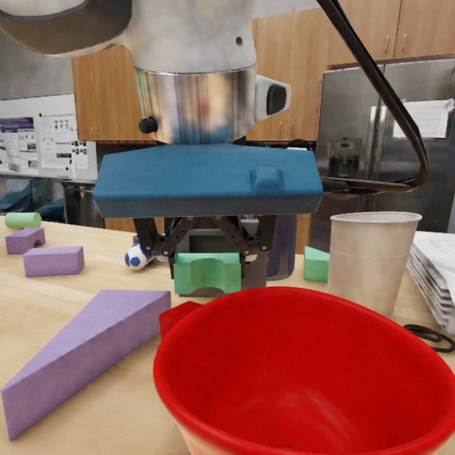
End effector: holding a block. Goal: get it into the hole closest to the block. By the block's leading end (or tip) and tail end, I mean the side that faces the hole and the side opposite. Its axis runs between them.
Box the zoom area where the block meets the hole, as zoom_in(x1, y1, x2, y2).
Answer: zoom_in(120, 170, 290, 340)
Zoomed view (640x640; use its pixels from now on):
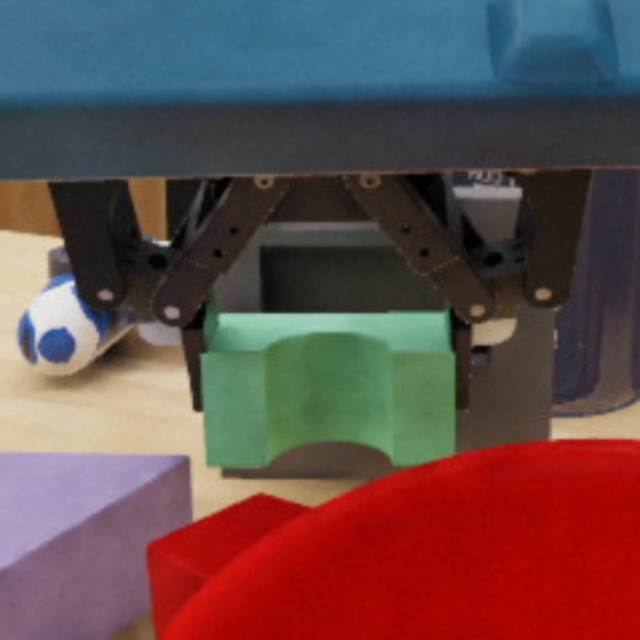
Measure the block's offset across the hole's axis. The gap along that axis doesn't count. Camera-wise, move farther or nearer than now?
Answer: Nearer
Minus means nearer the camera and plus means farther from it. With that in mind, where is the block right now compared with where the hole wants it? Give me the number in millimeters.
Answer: +15.6 mm
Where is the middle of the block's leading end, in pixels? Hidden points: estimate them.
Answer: (335, 366)
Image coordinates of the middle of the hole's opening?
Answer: (376, 305)
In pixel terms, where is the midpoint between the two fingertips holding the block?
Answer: (333, 408)
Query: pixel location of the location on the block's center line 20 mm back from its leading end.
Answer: (332, 389)
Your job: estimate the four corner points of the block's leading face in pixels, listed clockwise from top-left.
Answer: (219, 312), (450, 311), (449, 418), (224, 419)
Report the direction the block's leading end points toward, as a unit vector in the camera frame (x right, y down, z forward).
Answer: [0.00, -0.23, 0.97]
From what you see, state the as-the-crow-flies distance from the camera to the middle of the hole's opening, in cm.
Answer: 38.3 cm
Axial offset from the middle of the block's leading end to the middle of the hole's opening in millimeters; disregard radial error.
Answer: Hard to tell from this far: about 5 to 45 mm. A closer look would settle it.
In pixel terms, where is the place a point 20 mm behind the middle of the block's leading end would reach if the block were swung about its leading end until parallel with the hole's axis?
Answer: (331, 388)
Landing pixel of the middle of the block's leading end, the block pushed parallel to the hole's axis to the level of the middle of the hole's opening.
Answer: (339, 345)
